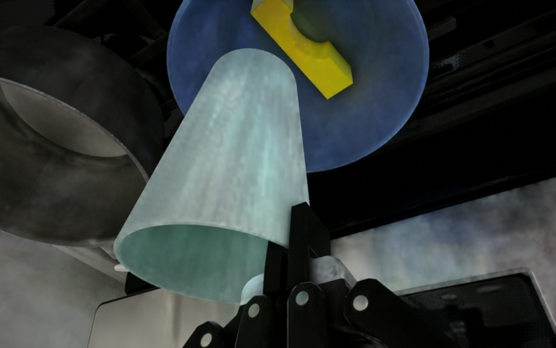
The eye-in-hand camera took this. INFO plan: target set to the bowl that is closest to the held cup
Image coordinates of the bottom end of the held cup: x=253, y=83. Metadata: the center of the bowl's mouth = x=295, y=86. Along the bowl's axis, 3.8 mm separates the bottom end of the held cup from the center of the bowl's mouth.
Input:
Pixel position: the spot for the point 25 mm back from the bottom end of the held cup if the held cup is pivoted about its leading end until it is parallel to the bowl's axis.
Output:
x=250, y=107
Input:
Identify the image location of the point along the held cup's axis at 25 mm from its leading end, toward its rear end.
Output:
x=248, y=110
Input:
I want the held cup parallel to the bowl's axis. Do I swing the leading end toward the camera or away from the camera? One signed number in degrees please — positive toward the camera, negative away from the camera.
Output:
-6.2
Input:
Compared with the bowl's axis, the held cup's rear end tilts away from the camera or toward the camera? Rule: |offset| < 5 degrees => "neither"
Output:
Away
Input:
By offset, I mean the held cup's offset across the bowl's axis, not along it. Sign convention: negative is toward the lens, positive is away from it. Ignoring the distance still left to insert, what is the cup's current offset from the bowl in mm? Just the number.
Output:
-1.8
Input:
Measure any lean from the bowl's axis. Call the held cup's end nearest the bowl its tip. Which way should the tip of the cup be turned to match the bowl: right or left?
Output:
Left
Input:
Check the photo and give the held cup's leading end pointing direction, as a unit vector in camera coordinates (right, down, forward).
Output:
[0.09, -0.80, 0.59]
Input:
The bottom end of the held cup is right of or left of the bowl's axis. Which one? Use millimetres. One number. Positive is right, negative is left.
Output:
-27.0
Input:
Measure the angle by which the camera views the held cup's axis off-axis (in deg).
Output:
40.5
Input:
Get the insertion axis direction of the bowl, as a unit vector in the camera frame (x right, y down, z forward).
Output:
[0.05, -0.74, 0.68]
